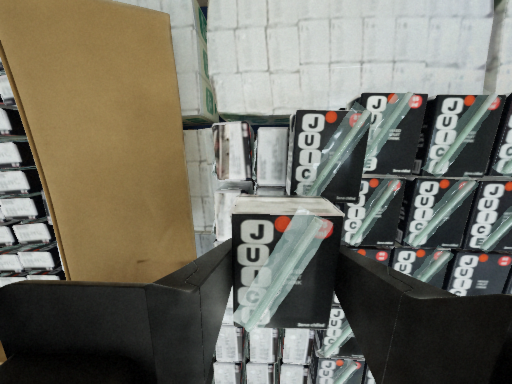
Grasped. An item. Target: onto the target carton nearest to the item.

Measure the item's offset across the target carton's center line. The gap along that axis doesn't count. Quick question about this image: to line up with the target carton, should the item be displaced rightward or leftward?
It should be displaced leftward.
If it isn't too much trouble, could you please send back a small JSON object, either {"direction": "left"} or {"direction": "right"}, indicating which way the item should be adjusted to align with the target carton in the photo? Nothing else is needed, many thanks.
{"direction": "left"}
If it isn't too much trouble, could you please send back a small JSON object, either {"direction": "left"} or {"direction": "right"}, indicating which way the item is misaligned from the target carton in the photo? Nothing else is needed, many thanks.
{"direction": "right"}
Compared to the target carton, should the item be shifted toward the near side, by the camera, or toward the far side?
Toward the far side, 3 mm.
